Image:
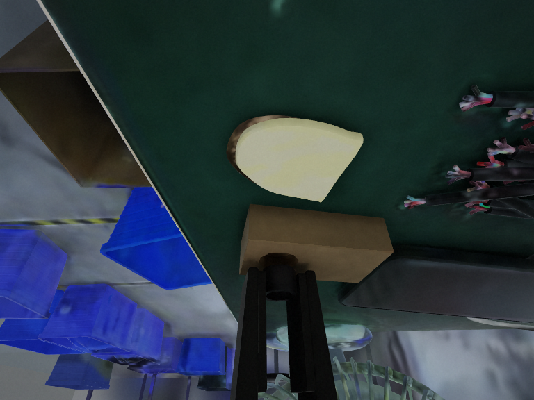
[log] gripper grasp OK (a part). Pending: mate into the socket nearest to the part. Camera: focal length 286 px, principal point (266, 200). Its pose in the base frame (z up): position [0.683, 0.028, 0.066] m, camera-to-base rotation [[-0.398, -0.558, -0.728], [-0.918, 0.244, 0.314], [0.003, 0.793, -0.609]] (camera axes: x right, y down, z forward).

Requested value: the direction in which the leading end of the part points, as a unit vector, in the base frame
[0.00, 0.01, -1.00]
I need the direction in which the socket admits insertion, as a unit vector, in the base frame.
[0.00, 0.00, -1.00]
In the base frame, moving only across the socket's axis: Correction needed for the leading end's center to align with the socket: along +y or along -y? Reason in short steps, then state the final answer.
Move right ≈ 0.2 mm, along [-0.36, -0.93, 0.00]
Move to the far side ≈ -3.9 mm, along [-0.93, 0.36, 0.00]
y: 0.2 × -0.93 + -3.9 × 0.36 = -1.6 mm
Final answer: -y
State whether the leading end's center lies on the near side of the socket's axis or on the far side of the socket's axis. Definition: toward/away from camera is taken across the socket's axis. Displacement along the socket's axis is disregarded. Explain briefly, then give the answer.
Leading end at (278, 271), socket at (278, 261)
Gap along the axis ≈ 2.7 mm
Pushed straight in, it lands at (278, 265)
Its miss has a component of 3.9 px to the far side
Scale that way ≈ 1.0 px/mm
Offset = 3.9 / 1.0 = 3.9 mm
Final answer: Far side
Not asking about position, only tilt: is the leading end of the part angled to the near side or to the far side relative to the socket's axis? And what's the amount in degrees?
0 deg
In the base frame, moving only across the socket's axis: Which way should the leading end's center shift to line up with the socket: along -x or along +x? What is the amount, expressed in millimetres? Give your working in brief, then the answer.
Move right ≈ 0.2 mm, along [-0.36, -0.93, 0.00]
Move to the far side ≈ -3.9 mm, along [-0.93, 0.36, 0.00]
x: 0.2 × -0.36 + -3.9 × -0.93 = 3.6 mm
Final answer: 3.6 mm +x
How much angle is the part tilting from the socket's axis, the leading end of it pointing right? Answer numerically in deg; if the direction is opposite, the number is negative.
-1
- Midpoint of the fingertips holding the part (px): (276, 280)
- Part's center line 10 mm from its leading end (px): (279, 294)
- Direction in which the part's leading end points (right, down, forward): [-0.02, -0.79, 0.61]
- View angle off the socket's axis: 65 deg
